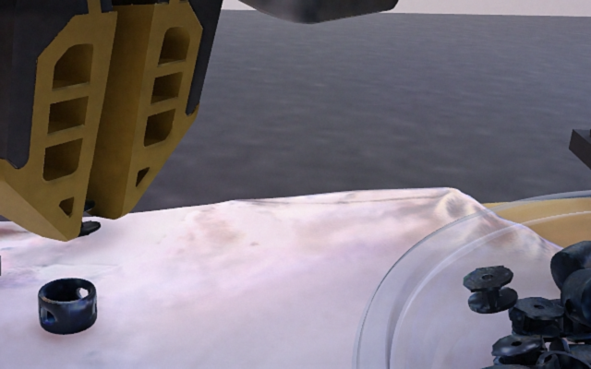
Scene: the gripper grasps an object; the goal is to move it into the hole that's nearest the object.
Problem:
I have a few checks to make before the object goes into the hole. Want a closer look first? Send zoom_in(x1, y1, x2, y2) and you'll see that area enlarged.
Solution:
zoom_in(0, 159, 210, 369)
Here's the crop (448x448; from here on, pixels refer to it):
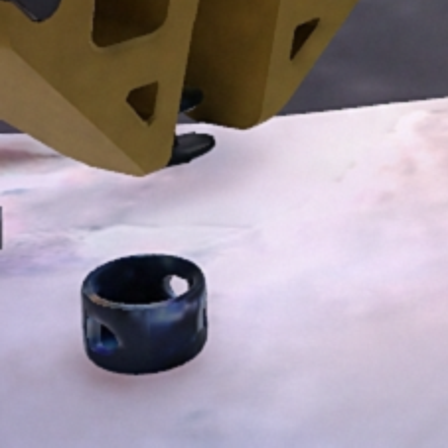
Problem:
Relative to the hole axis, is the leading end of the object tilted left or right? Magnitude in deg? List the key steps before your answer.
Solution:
Leading end at (163, 156)
10 mm back along its center line: (145, 81)
If it were straight, that would be at (160, 83)
The difference has a component of 15.2 px left
At about 8.38 px/mm, that's 15.2 / 8.38 = 1.8 mm
Its tail end leans asin(1.8 / 10) = 10° that way, so its leading end points right
So: Right, 10 degrees
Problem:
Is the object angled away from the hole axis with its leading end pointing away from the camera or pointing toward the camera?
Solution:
Toward
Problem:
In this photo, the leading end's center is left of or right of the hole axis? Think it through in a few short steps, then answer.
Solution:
Leading end at (163, 156), hole at (143, 279)
Gap along the axis ≈ 21.9 mm
Pushed straight in, it lands at (169, 308)
Its miss has a component of 25.0 px right
Scale that way ≈ 7.84 px/mm
Offset = 25.0 / 7.84 = 3.2 mm
So: Right
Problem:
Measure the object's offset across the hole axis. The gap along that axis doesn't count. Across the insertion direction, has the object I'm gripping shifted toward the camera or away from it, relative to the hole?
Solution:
It has shifted toward the camera.
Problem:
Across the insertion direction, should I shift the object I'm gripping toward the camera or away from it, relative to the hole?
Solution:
I should shift it away from the camera.
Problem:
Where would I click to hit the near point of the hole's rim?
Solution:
(144, 304)
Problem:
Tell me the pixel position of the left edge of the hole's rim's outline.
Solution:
(91, 284)
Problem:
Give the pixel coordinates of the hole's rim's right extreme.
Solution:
(194, 275)
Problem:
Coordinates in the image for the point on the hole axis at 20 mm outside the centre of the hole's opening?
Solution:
(137, 145)
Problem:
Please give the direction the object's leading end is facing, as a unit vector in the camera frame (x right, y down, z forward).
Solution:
[0.16, 0.96, 0.22]
